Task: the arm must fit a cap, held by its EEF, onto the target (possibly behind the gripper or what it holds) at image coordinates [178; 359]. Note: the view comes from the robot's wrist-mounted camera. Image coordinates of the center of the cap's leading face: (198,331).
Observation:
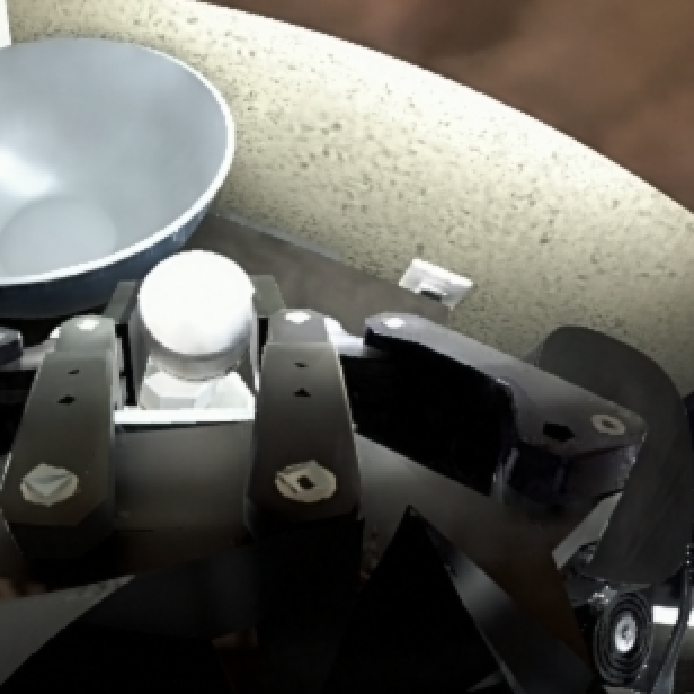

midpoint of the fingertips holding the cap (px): (198,310)
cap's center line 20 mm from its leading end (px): (195,306)
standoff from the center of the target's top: 8.4 mm
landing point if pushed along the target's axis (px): (196,345)
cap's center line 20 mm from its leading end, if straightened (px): (204,290)

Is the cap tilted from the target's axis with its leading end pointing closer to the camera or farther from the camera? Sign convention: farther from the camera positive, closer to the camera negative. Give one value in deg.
+14

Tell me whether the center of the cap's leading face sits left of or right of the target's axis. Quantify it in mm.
right, 4.8 mm

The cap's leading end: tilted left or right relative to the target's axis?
right

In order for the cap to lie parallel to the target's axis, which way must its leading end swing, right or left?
left

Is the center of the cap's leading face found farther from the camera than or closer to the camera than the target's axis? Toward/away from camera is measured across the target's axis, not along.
farther
